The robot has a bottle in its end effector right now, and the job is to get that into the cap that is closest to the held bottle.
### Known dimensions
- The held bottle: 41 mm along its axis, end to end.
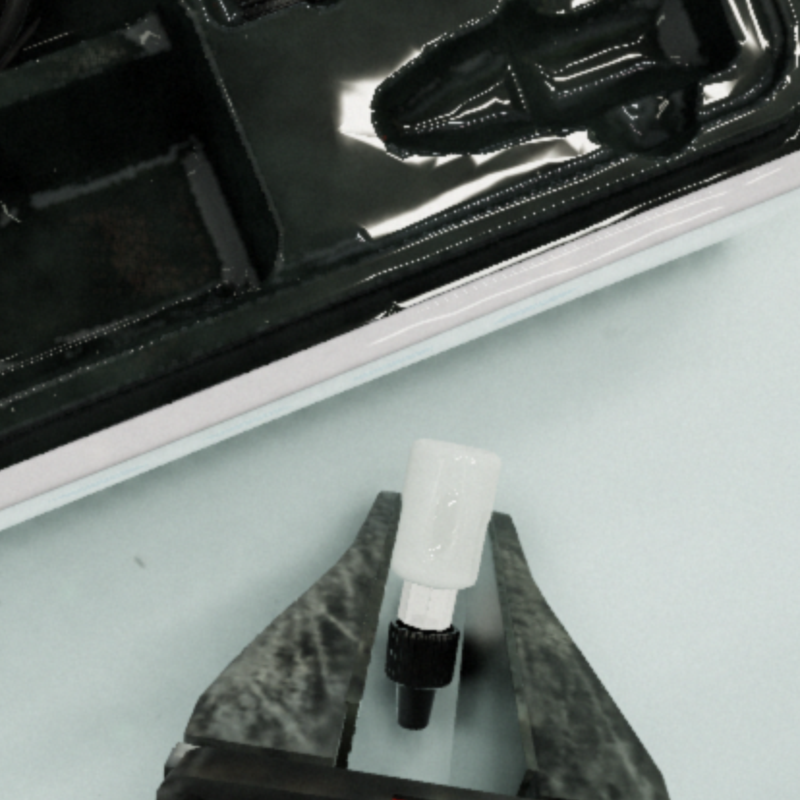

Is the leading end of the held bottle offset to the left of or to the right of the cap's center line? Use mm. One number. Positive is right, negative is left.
-0.4

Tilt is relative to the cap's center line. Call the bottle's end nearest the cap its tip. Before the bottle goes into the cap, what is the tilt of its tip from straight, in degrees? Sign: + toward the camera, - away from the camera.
-3°

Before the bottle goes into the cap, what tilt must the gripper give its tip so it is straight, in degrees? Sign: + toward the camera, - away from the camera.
+3°
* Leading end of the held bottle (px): (423, 621)
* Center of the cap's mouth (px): (424, 625)
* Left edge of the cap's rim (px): (395, 621)
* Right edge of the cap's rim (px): (454, 629)
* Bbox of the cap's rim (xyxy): [395, 617, 454, 634]
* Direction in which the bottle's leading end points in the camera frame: [-0.19, 0.98, 0.10]
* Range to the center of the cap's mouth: 17.7 cm
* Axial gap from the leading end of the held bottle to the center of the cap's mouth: 1.0 mm
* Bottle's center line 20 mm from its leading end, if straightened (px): (435, 535)
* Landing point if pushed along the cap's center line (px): (423, 625)
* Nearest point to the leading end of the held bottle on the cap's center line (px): (425, 621)
